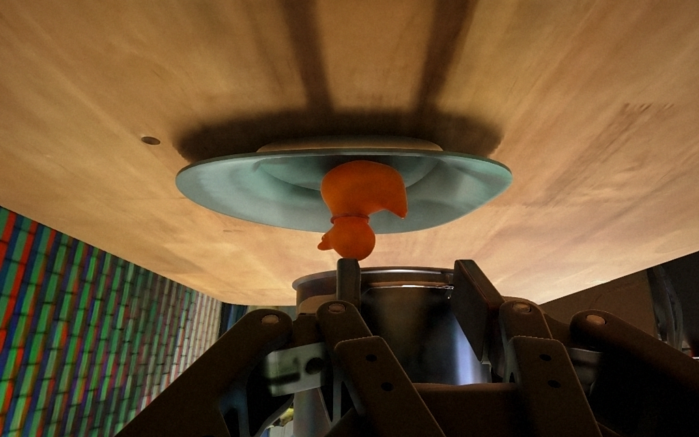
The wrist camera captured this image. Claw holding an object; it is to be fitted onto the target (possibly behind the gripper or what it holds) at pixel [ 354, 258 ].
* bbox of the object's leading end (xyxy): [291, 264, 486, 296]
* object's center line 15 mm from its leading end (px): [388, 314]
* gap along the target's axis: 15 mm
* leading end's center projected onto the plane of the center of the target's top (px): [387, 254]
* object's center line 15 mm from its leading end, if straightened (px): [388, 314]
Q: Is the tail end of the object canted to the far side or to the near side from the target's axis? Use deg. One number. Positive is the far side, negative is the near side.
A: +1
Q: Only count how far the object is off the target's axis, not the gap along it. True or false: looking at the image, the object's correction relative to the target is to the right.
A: False
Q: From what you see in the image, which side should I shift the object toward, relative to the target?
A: The left
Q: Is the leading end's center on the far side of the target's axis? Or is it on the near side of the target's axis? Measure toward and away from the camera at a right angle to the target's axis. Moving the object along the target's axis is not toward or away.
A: near side
